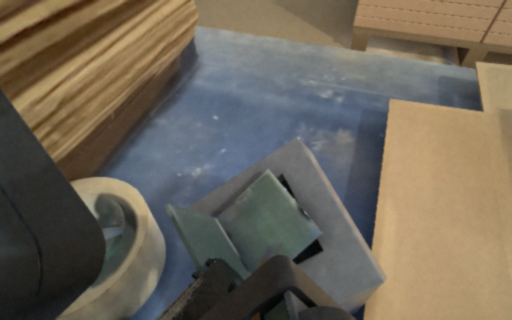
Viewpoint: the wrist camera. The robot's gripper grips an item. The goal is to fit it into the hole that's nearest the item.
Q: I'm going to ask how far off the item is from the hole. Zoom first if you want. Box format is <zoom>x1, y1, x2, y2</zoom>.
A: <zoom>170, 130, 360, 320</zoom>
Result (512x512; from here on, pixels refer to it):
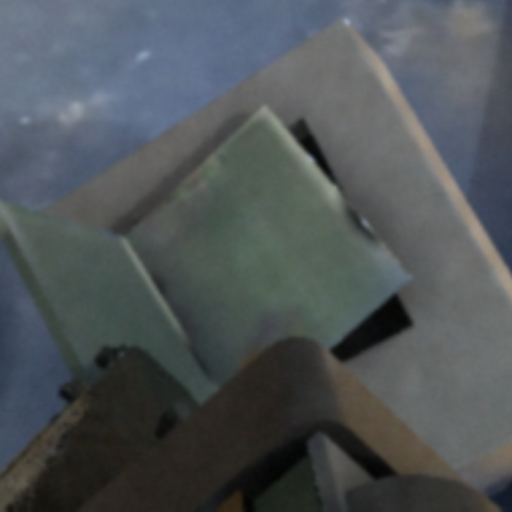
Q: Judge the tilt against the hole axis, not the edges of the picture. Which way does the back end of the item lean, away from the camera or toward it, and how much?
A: Away from the camera, 2 degrees.
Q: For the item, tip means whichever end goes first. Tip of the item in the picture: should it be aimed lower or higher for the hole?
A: higher
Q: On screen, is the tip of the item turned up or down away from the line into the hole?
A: down
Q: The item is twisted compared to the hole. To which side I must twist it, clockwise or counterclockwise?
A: Clockwise
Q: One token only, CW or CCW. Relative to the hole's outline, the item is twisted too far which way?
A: CCW
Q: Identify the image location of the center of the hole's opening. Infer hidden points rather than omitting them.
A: (261, 268)
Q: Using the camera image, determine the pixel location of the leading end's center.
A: (254, 260)
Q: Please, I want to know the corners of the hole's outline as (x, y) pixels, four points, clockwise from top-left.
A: (134, 221), (303, 117), (413, 325), (217, 429)
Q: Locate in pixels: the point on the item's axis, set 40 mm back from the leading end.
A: (148, 225)
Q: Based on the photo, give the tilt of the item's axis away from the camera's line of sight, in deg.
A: 25°
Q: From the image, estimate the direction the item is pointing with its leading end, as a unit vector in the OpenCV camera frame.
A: [0.43, 0.32, 0.84]
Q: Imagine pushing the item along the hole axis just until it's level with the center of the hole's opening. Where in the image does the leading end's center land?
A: (263, 261)
